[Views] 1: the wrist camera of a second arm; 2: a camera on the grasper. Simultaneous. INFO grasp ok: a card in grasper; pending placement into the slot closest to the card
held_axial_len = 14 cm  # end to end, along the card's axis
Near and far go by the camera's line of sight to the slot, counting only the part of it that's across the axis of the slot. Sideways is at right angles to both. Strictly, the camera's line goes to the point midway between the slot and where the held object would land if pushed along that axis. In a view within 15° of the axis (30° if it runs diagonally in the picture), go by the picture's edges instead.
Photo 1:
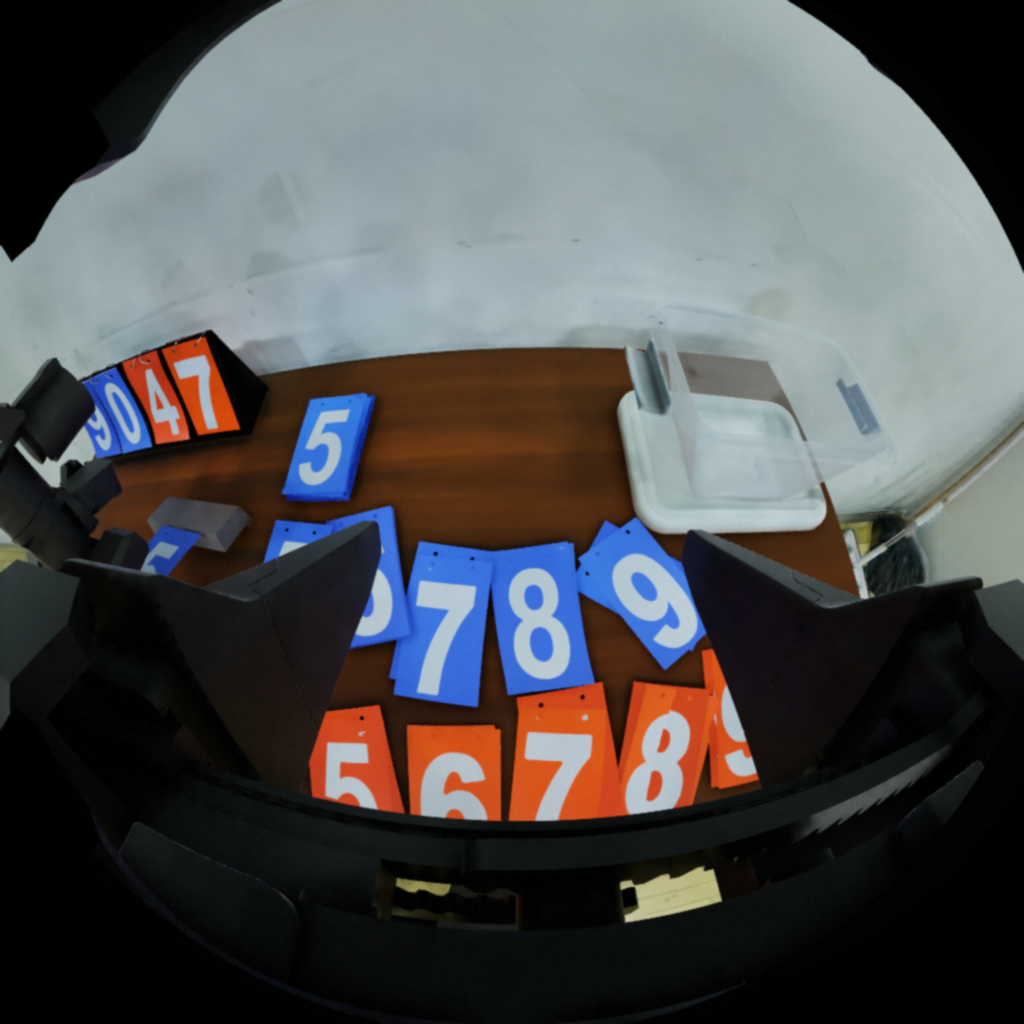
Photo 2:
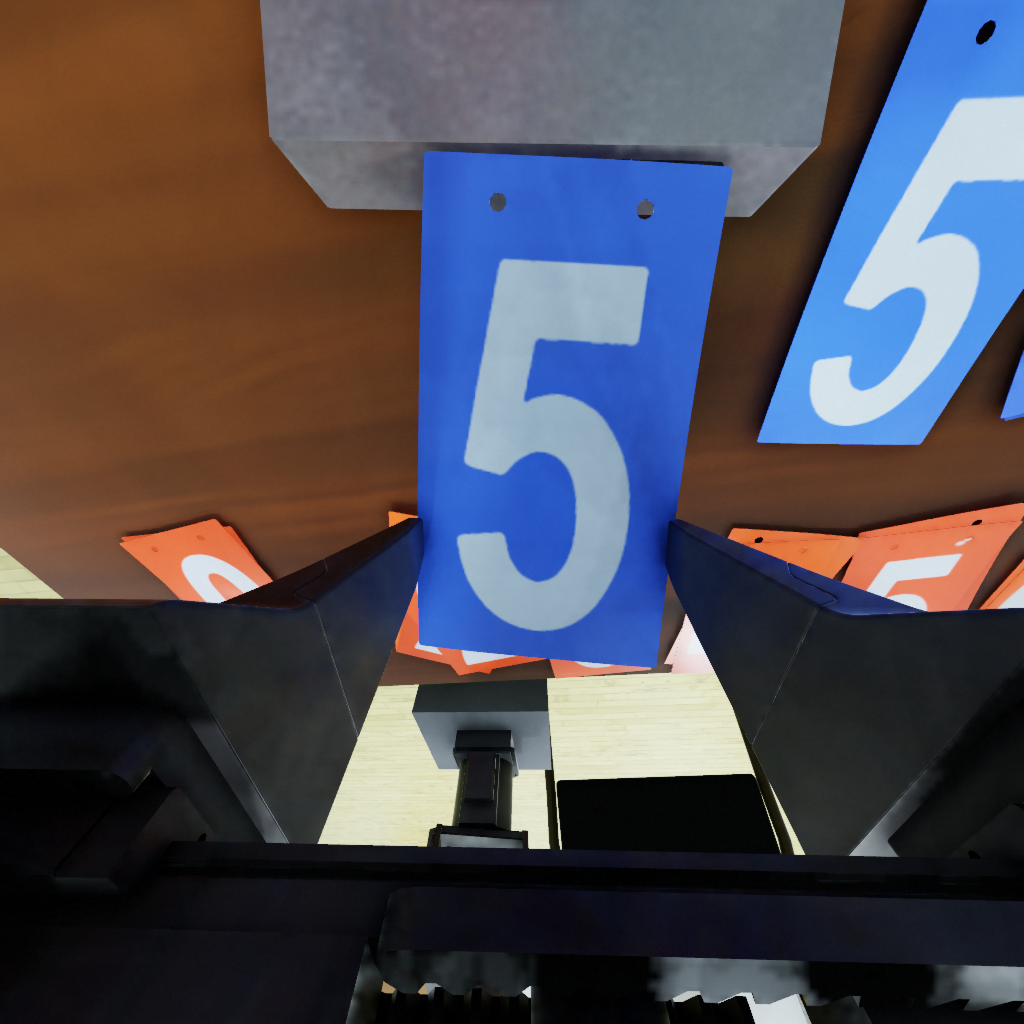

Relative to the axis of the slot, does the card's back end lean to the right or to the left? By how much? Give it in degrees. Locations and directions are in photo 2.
1° left
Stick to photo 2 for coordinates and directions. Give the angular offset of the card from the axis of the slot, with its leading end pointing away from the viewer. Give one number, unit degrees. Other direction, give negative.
0
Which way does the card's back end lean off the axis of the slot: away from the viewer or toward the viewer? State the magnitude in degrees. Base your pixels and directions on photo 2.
0°
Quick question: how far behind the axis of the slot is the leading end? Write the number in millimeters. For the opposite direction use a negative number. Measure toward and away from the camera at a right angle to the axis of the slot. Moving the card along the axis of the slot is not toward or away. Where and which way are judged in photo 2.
-5.8
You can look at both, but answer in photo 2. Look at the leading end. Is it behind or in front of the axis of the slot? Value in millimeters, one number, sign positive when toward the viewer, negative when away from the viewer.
5.8
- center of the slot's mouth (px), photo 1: (184, 531)
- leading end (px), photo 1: (181, 529)
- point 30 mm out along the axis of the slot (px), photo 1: (169, 549)
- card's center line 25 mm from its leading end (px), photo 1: (168, 544)
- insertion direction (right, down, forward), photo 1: [0.11, -0.63, 0.76]
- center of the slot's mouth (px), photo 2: (573, 161)
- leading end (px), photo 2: (575, 154)
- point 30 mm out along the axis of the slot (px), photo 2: (565, 285)
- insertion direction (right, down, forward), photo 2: [0.04, -0.98, -0.18]
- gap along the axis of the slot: 2.3 mm
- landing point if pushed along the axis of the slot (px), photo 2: (576, 143)
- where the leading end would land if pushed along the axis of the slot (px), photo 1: (182, 527)
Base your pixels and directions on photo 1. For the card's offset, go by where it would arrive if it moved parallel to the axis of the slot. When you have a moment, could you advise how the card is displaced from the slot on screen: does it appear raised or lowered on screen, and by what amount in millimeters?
Raised, 4.8 mm
